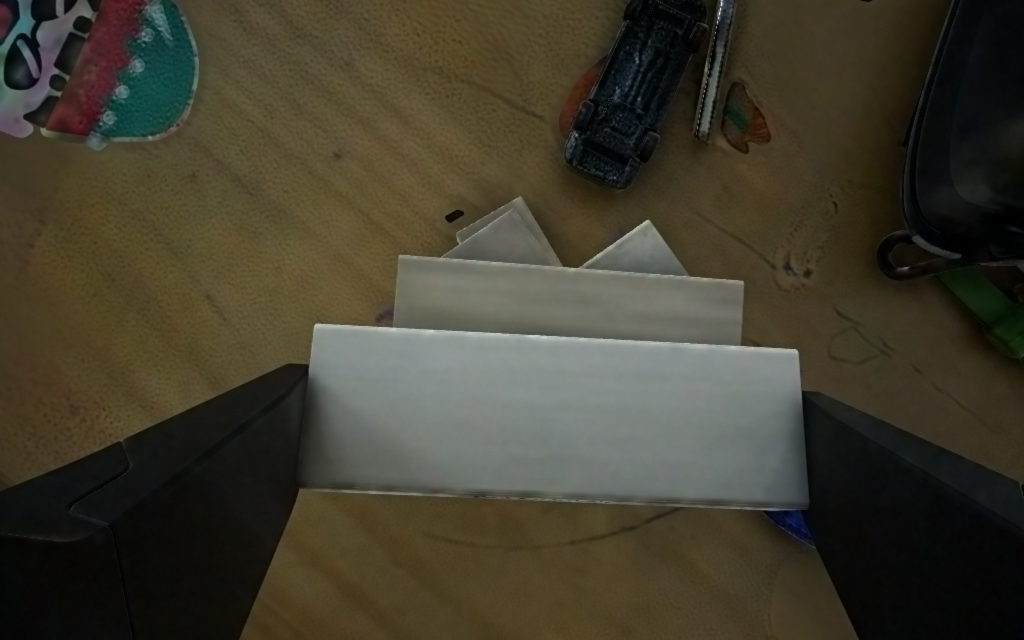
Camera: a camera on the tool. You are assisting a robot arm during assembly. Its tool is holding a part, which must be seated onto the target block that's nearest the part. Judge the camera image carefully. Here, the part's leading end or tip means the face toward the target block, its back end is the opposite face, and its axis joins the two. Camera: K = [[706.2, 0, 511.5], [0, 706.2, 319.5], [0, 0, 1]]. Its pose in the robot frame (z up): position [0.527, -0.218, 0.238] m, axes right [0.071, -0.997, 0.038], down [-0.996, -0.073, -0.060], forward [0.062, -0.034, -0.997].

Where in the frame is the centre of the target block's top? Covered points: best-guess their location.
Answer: [569, 323]

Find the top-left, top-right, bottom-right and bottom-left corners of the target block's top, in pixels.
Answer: [397, 252], [746, 279], [740, 394], [387, 369]

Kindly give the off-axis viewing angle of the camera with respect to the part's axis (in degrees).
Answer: 9.4 degrees

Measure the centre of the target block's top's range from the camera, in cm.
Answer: 15.2 cm

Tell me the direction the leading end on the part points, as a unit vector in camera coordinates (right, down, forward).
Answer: [-0.06, 0.27, 0.96]

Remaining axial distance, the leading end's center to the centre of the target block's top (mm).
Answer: Can't tell exactly when looking along the axis: probably 26 to 42 mm. A side view would help.

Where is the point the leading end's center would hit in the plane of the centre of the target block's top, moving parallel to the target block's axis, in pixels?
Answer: [535, 413]

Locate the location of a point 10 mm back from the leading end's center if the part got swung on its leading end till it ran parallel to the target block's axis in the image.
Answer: [554, 432]

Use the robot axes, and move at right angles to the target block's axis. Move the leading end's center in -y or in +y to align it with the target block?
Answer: -y

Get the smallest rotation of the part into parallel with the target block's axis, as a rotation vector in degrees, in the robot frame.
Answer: [0, -12, 0]

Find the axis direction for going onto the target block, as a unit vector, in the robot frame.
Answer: [0.00, 0.00, -1.00]

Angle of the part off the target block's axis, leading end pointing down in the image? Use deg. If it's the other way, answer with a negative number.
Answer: 12.1

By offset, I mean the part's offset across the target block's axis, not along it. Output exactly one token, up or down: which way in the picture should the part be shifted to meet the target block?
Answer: up

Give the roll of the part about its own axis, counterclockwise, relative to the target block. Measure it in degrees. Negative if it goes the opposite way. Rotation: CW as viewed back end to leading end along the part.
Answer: 1.2

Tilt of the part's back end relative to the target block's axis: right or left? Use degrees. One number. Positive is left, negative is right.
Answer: -1.2
